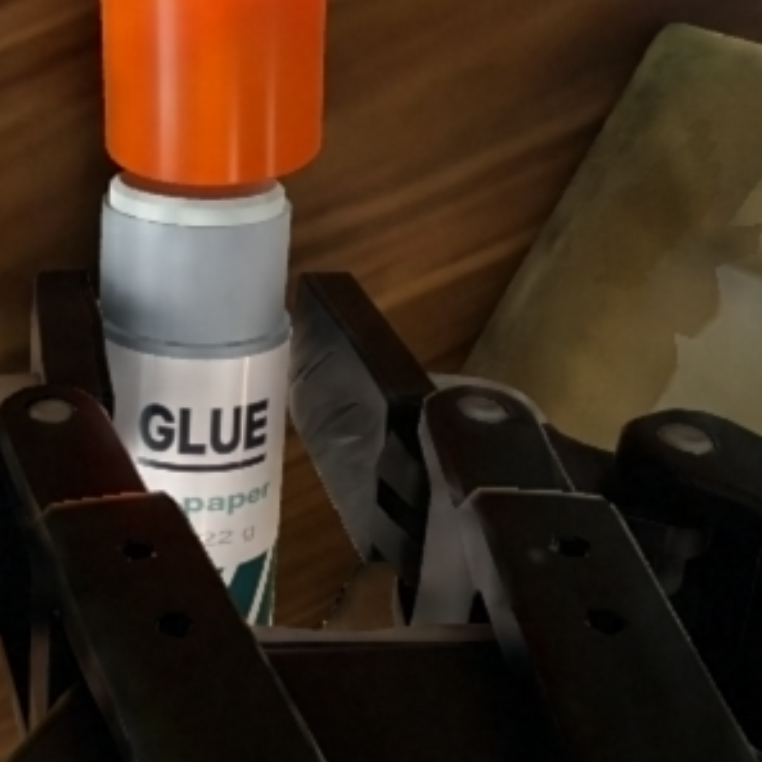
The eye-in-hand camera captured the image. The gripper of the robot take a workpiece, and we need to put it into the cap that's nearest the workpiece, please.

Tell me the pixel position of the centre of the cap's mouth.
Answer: (212, 143)
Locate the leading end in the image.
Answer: (197, 177)
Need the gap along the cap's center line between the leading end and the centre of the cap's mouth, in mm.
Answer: 5 mm
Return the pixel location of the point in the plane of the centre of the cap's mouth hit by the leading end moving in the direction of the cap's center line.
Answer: (196, 144)
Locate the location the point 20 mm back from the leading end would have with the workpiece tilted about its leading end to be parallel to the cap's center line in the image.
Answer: (199, 312)
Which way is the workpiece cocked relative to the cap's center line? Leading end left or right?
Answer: right
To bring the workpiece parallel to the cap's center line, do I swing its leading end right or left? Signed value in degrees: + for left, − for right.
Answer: +3
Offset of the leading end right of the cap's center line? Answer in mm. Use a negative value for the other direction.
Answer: -2
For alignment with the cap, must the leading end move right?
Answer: yes
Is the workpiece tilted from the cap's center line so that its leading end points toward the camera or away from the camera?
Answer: away
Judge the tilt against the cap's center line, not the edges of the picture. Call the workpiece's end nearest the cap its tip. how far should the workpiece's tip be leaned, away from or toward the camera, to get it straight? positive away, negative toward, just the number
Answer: -9°
